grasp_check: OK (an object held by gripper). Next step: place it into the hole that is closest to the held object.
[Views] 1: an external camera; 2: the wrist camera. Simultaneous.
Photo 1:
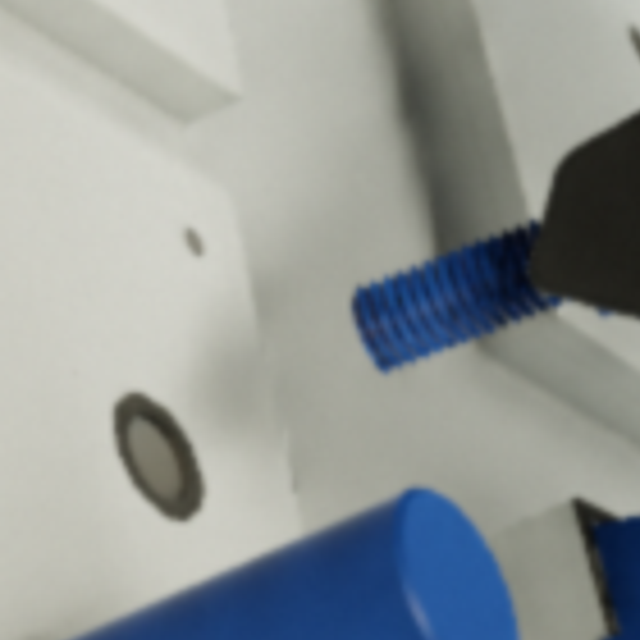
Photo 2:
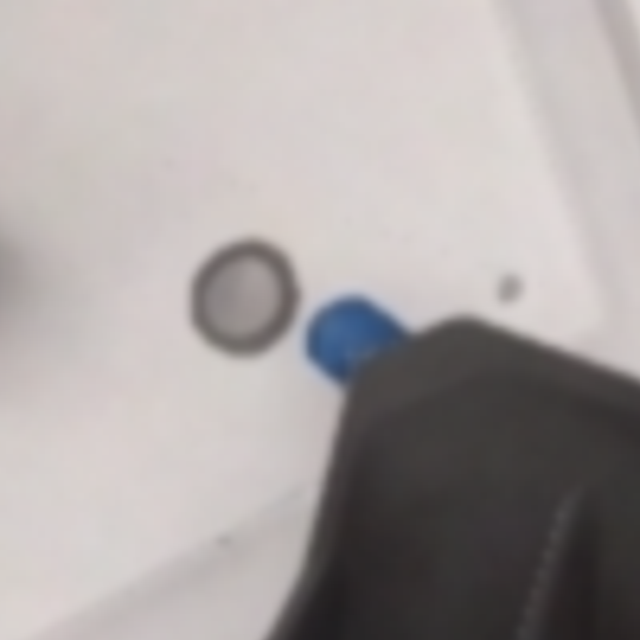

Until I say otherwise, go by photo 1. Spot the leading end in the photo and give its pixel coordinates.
(370, 330)
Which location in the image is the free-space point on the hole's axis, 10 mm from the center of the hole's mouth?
(251, 415)
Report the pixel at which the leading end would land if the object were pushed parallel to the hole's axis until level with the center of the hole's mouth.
(149, 431)
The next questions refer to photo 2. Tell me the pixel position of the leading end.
(343, 332)
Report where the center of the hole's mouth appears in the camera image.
(245, 298)
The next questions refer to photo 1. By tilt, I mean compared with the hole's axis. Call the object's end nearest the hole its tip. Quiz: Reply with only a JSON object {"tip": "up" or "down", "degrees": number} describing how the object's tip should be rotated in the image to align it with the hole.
{"tip": "down", "degrees": 3.3}
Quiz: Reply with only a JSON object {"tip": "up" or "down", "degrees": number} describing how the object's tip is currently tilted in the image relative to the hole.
{"tip": "up", "degrees": 3.3}
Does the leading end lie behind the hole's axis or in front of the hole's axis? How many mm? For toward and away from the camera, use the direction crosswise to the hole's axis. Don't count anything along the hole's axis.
Behind, 0.5 mm
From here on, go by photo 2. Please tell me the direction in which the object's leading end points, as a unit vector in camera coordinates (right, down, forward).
[-0.51, -0.42, 0.75]
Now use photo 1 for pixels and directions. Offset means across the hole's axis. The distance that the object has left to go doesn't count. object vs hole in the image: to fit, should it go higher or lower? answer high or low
low
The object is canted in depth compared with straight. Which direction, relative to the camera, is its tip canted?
Toward the camera
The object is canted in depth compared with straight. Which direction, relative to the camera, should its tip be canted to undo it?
Away from the camera
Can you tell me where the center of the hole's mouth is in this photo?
(159, 457)
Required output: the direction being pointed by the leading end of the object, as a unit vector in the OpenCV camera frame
[-0.93, 0.36, 0.03]
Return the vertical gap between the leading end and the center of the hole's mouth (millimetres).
23.7 mm
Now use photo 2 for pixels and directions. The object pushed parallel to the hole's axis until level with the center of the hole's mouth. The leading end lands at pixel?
(261, 282)
